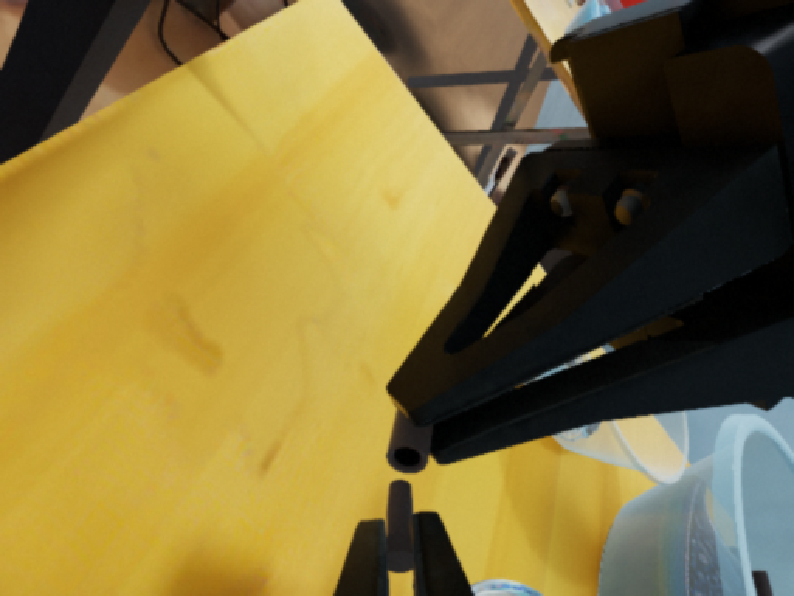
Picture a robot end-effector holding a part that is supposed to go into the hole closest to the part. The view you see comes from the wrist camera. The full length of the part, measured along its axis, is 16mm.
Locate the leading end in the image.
(400, 487)
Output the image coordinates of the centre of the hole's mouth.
(407, 458)
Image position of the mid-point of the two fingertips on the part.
(398, 535)
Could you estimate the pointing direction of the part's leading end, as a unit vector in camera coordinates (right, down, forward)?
[0.01, -0.52, 0.86]
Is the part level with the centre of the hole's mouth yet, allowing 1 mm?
No
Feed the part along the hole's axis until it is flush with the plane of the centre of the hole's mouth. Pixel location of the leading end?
(402, 474)
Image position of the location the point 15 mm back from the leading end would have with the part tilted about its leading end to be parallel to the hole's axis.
(385, 554)
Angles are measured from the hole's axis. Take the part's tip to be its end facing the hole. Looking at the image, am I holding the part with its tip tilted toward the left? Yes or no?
Yes
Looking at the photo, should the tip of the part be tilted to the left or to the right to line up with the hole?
To the right.
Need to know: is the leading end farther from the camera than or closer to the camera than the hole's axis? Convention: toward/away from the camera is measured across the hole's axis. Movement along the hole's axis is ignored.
Farther
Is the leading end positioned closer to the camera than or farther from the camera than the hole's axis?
Farther
